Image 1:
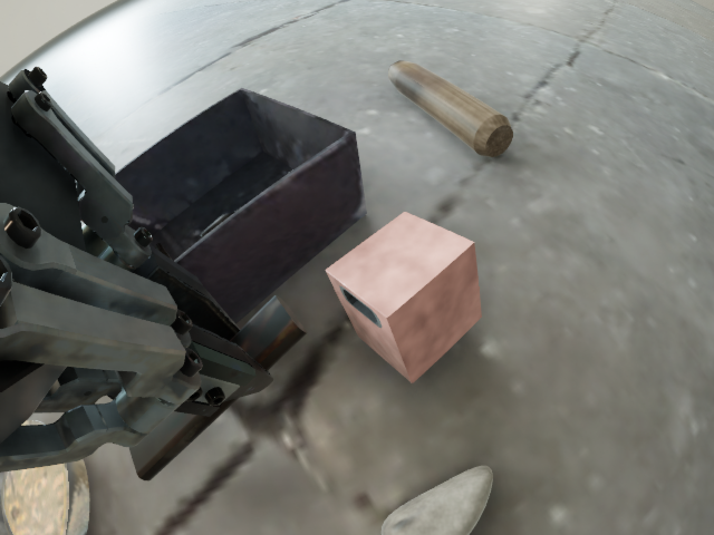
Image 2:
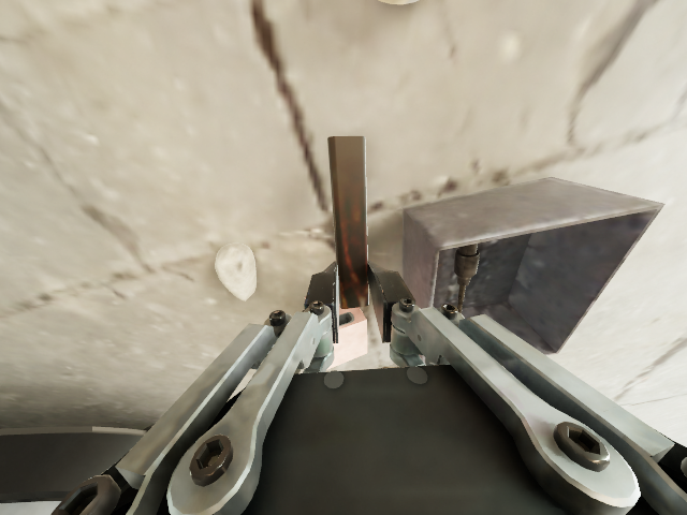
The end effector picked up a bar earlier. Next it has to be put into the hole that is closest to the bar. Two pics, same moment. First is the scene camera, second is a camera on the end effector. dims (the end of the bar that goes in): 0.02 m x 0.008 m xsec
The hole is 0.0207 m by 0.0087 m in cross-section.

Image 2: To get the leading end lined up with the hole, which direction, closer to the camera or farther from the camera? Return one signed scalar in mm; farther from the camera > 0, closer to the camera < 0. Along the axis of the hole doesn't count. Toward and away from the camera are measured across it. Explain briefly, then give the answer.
Image 2: leading end at (354, 304), hole at (338, 320)
Image 1: leading end at (291, 313), hole at (359, 306)
Let g be the gap along the axis, d the offset away from image 2's camera, and s the offset to the right in image 2
s ≈ 12.4 mm
In image 2 it looks 8.9 mm out along the axis: 0.63 g + 0.77 d - 0.05 s = 8.9
In image 1 it looks 21.3 mm out along the axis: 0.97 g + 0.21 d + 0.11 s = 21.3
Solving: g = 21.7 mm, d = -5.4 mm
=> 5.4
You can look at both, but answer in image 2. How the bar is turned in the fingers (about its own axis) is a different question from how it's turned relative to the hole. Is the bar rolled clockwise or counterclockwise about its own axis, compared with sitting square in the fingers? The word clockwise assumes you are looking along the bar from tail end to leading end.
counterclockwise
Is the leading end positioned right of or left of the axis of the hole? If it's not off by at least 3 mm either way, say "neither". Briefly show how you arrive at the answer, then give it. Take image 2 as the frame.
Leading end at (354, 304), hole at (338, 320)
Gap along the axis ≈ 21.8 mm
Pushed straight in, it lands at (355, 325)
Its miss has a component of 16.5 px right
Scale that way ≈ 1.33 px/mm
Offset = 16.5 / 1.33 = 12.4 mm
=> right
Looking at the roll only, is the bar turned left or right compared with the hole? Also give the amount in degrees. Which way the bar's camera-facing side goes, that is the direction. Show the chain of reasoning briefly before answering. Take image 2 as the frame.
Across its leading end, its midline runs from (339, 306) to (368, 302)
Matched to the hole, that would run from (340, 308) to (367, 301)
So it's rolled about 10° left
=> left, 10°
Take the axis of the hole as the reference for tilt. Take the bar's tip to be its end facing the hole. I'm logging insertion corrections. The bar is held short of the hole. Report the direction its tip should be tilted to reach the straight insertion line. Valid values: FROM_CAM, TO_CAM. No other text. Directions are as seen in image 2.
FROM_CAM
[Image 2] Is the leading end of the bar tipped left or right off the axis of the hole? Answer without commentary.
left
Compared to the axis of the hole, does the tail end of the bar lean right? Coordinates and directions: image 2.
yes
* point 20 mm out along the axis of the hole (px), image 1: (318, 339)
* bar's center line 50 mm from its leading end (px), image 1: (203, 398)
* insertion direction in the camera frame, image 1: [0.76, -0.58, 0.30]
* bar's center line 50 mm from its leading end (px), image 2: (350, 232)
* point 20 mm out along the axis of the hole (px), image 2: (336, 302)
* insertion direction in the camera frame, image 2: [0.07, 0.83, 0.56]
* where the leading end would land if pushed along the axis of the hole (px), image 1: (337, 278)
